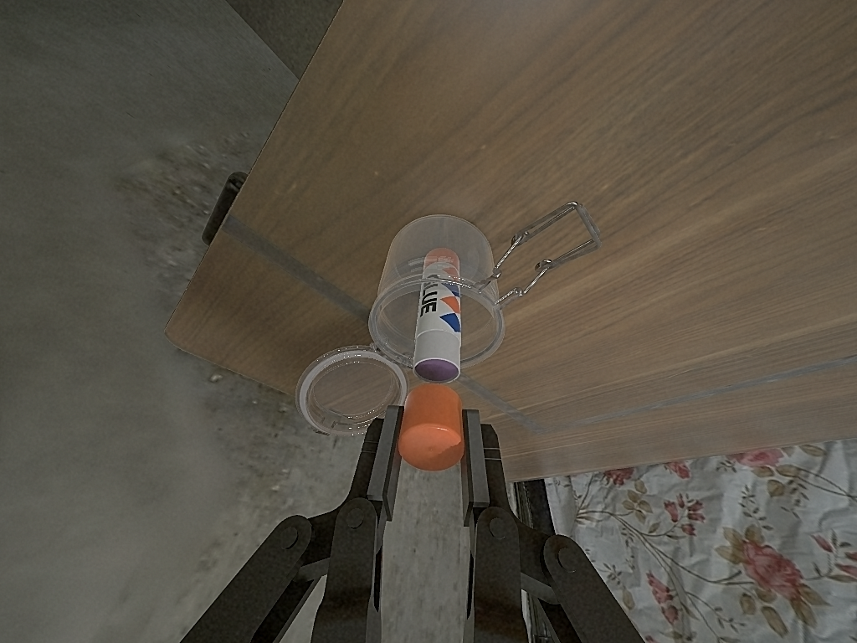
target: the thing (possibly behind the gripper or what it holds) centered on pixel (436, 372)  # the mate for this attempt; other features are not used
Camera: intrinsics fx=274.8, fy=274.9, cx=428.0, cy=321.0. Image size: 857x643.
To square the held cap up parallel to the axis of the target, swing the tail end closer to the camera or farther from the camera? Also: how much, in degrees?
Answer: 22° farther
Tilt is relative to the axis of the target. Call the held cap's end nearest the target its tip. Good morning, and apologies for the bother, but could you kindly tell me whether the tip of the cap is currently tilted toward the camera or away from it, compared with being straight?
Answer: Away
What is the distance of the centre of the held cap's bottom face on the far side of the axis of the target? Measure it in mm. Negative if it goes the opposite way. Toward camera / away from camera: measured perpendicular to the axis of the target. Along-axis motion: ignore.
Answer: 0
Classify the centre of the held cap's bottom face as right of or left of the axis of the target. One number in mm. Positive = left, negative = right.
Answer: +1
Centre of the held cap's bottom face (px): [433, 406]
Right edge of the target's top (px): [460, 373]
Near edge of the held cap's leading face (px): [434, 383]
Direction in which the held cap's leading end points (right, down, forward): [0.06, -0.43, 0.90]
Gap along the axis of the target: 19 mm
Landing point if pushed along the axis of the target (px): [435, 372]
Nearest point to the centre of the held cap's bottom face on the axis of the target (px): [434, 406]
